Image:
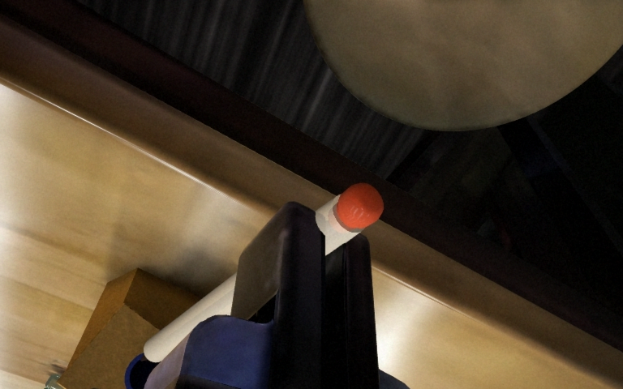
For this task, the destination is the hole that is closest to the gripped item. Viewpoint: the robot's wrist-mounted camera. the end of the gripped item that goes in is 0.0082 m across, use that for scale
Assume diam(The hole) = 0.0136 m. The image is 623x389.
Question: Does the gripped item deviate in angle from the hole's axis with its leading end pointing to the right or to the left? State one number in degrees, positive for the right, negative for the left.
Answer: -11.9

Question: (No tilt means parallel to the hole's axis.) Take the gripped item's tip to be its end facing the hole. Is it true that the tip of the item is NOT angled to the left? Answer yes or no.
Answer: no

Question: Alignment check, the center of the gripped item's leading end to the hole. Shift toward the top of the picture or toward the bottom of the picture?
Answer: down

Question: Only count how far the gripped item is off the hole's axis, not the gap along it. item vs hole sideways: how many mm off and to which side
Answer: 3.6 mm, left

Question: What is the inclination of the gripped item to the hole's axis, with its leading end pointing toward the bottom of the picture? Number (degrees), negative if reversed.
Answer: 12.8

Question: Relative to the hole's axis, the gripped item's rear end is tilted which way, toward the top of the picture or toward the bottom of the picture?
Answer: up

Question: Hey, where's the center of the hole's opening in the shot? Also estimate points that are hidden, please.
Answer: (149, 376)

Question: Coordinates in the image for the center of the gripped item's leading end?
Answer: (141, 359)

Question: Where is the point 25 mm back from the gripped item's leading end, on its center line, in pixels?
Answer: (165, 342)

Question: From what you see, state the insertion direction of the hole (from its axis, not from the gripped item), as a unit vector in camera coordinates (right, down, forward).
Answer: [-0.37, 0.27, 0.89]

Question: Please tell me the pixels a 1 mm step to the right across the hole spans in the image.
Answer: 3.0

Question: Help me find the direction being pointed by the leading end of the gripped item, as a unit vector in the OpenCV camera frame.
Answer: [-0.55, 0.45, 0.71]

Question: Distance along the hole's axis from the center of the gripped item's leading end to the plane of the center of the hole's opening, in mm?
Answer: Can't tell exactly when looking along the axis: about 0 to 10 mm. A side view would settle it.

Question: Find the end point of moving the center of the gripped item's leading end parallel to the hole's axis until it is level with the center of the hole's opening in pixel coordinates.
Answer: (140, 359)

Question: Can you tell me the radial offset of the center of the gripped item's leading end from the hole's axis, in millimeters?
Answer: 6.6
